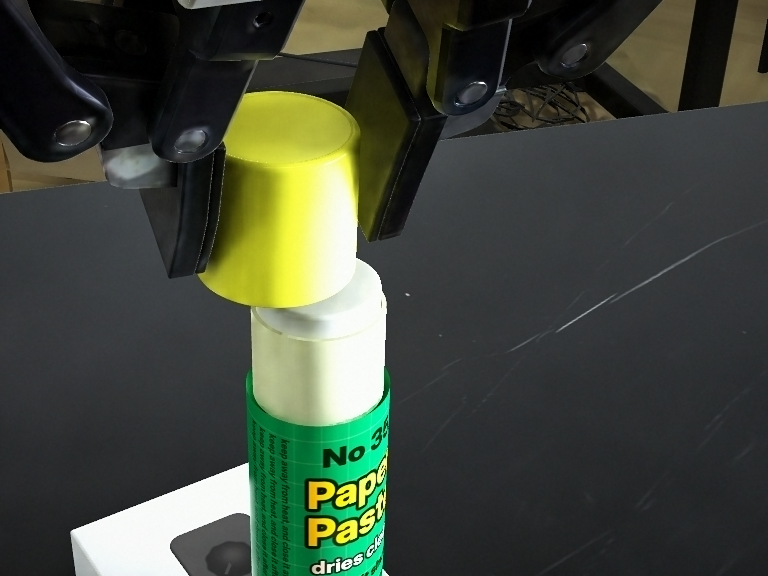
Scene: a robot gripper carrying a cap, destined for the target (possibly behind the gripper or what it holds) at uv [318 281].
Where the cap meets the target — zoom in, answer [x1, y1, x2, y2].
[160, 100, 520, 460]
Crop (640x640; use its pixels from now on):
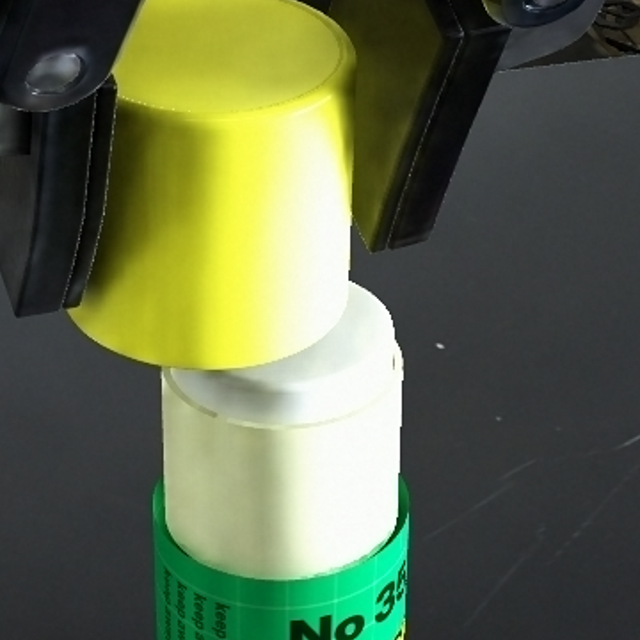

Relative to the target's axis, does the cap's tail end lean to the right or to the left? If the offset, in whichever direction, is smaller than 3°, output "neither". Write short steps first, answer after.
Leading end at (205, 289)
20 mm back along its center line: (207, 125)
If it were straight, that would be at (203, 123)
The difference has a component of 4.1 px to the right
At about 9.82 px/mm, that's 4.1 / 9.82 = 0.4 mm
Its tail end leans asin(0.4 / 20) = 1° that way, so its leading end points to the left
Answer: neither

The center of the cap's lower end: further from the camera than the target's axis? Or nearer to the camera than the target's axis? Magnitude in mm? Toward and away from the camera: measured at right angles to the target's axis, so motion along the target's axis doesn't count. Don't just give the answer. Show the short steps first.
Leading end at (205, 289), target at (282, 322)
Gap along the axis ≈ 8.1 mm
Pushed straight on, it lands at (206, 352)
Its miss has a component of 29.8 px nearer to the camera
Scale that way ≈ 4.97 px/mm
Offset = 29.8 / 4.97 = 6.0 mm
Answer: nearer, 6.0 mm

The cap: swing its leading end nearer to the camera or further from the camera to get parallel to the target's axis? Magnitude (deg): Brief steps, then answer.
If it were straight, the cap would be seen about 58° from end-on
It's seen about 57° from end-on
Its tail end leans 58 - 57 = 1° nearer to the camera, so its leading end points further from the camera
Answer: nearer, 1°

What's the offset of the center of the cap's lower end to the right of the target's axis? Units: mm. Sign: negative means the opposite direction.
-8.3

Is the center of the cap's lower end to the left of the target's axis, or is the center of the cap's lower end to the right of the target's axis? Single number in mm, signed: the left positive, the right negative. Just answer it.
8.3

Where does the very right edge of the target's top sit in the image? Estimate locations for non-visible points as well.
(394, 322)

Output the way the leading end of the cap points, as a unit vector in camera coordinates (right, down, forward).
[-0.05, 0.83, 0.56]
